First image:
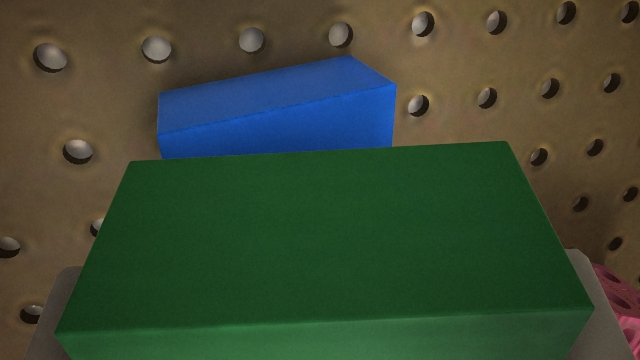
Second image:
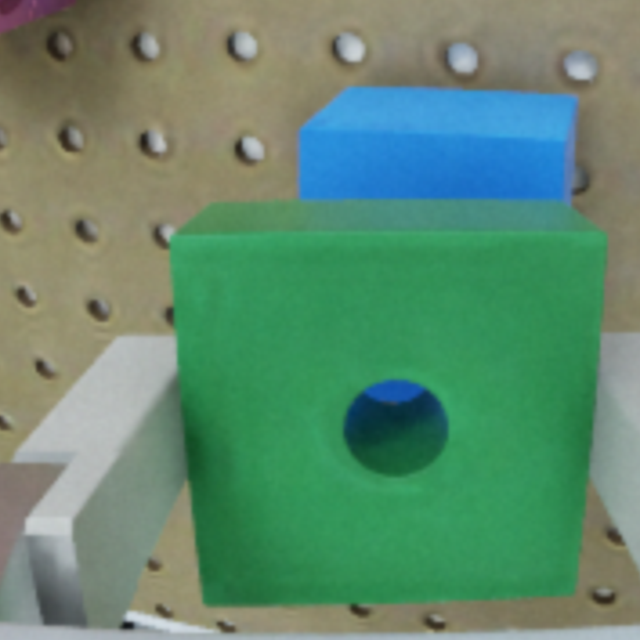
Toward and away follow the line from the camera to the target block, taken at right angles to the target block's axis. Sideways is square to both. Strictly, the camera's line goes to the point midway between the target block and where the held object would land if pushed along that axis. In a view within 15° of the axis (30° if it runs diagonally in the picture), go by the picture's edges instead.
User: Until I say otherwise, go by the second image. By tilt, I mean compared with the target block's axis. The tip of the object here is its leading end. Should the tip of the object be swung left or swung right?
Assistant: It should be swung right.

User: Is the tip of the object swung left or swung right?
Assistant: It's swung left.

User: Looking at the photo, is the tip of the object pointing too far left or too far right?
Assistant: It's pointing too far left.

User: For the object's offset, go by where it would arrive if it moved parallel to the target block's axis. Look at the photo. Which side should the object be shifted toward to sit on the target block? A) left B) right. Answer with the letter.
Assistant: A

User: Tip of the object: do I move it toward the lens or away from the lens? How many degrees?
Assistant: Toward the lens, 19°

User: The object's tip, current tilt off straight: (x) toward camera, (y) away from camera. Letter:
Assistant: y

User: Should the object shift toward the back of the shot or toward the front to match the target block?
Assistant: Toward the front
